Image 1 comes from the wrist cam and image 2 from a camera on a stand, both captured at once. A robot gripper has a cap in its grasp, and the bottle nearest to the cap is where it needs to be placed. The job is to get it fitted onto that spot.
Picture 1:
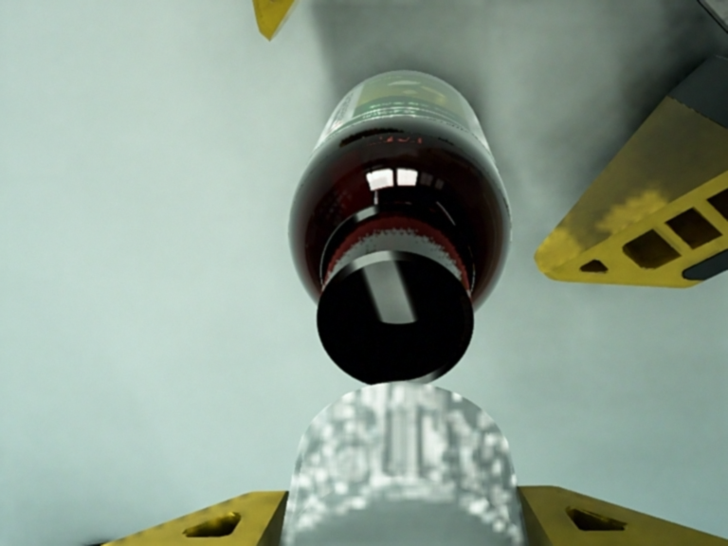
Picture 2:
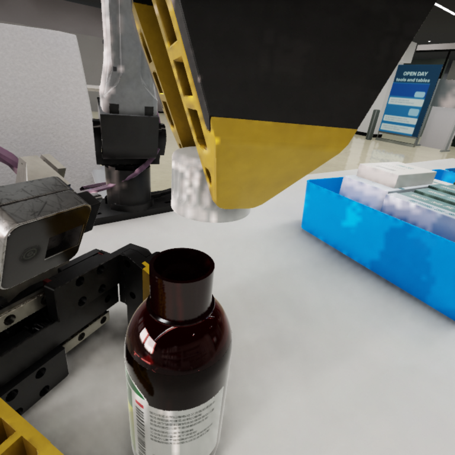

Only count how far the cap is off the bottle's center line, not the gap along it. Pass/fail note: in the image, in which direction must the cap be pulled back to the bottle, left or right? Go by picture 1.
Left
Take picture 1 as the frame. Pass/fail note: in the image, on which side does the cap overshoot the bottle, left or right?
Right
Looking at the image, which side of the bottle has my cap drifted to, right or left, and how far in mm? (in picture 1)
Right, 2 mm
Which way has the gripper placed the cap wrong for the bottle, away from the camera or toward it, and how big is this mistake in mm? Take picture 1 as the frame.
Away from the camera, 10 mm.
